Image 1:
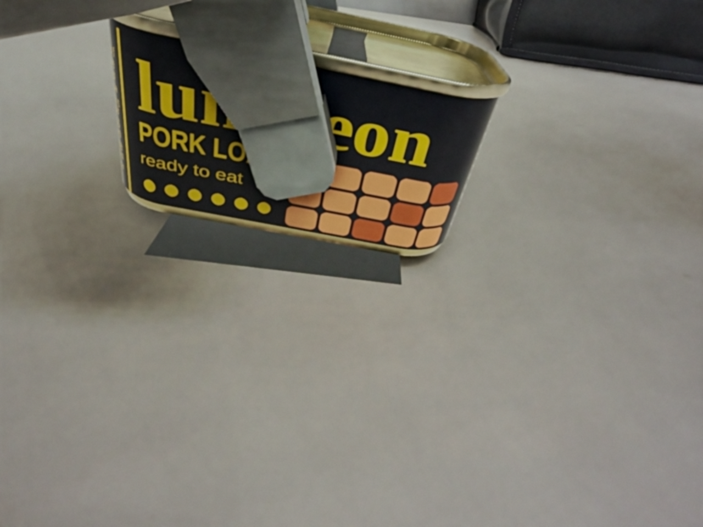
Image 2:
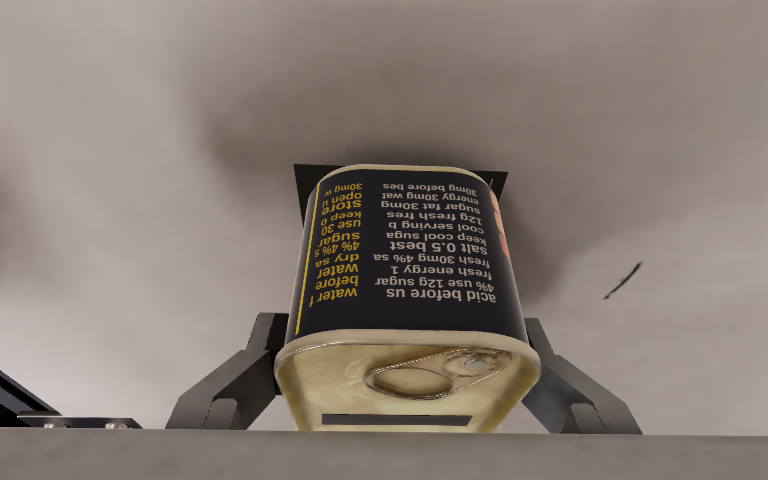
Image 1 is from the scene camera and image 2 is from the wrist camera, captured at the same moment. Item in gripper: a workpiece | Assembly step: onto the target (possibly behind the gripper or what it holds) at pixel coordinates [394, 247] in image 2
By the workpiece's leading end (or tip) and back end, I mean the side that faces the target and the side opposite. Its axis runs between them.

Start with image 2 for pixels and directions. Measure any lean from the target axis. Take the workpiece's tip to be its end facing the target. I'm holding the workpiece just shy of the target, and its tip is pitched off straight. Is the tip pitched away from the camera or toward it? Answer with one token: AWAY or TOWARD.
TOWARD
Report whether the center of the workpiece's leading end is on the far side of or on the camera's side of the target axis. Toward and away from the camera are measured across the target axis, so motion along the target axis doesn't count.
far side
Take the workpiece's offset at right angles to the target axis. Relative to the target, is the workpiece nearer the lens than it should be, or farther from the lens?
Farther
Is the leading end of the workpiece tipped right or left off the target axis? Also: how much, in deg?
0°
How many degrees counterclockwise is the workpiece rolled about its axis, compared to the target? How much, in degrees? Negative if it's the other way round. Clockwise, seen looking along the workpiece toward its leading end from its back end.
0
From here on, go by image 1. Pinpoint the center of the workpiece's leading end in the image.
[293, 196]
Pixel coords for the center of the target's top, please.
[289, 216]
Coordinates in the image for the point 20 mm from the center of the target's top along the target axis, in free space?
[293, 158]
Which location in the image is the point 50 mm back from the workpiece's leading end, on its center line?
[317, 27]
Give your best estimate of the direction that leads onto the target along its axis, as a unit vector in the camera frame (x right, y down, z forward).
[-0.13, 0.81, 0.57]
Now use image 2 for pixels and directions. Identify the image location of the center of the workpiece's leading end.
[395, 265]
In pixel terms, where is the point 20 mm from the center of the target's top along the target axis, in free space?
[394, 297]
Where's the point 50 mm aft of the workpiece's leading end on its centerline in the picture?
[397, 421]
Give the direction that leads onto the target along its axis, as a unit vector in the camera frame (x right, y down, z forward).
[0.00, -0.76, 0.65]
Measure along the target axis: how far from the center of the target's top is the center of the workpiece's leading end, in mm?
7.0 mm
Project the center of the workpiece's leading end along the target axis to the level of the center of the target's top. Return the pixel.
[395, 249]
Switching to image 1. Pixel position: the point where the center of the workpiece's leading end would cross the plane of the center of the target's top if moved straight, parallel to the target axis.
[292, 215]
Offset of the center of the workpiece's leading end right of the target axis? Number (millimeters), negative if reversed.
0.7
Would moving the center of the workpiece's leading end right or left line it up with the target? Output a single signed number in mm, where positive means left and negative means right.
0.7
